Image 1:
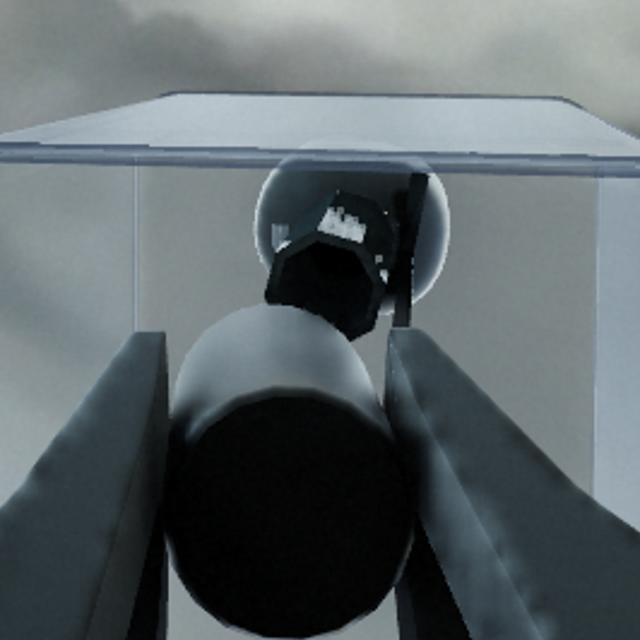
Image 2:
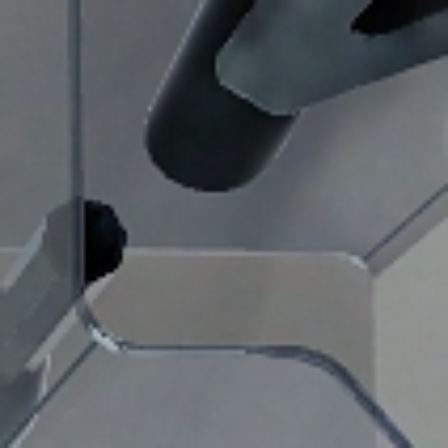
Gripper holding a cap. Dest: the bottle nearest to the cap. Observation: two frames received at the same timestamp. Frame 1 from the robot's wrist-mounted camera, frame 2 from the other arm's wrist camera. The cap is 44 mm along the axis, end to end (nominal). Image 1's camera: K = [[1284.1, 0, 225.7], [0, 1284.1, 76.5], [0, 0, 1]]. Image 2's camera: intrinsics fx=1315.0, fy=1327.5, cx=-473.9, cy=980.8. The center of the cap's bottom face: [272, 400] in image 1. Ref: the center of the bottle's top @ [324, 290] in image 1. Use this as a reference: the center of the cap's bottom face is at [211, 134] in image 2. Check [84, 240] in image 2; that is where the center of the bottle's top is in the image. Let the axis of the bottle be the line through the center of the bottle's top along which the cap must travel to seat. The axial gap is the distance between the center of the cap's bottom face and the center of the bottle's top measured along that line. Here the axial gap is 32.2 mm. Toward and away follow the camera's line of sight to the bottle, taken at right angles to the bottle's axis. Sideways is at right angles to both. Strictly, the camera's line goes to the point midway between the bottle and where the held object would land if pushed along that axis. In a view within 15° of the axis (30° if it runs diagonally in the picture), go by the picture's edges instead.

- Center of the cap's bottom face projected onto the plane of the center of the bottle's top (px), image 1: [303, 331]
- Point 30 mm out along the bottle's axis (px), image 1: [299, 345]
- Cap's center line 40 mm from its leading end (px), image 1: [286, 502]
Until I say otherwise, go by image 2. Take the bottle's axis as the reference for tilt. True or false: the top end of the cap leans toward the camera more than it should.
False
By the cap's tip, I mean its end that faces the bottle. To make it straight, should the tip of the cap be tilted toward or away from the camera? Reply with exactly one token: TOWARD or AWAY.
AWAY
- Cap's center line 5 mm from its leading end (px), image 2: [226, 107]
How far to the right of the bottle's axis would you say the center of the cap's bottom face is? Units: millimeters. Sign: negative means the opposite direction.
+6
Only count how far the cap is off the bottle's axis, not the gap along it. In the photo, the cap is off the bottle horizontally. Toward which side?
The right side
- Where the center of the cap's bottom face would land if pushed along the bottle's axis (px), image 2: [114, 255]
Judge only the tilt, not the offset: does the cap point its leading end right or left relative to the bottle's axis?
Right
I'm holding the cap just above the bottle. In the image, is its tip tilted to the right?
Yes
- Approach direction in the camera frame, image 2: [-0.02, 0.03, 1.00]
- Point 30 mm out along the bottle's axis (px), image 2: [169, 126]
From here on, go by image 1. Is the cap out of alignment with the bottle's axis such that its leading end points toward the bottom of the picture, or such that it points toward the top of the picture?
Down
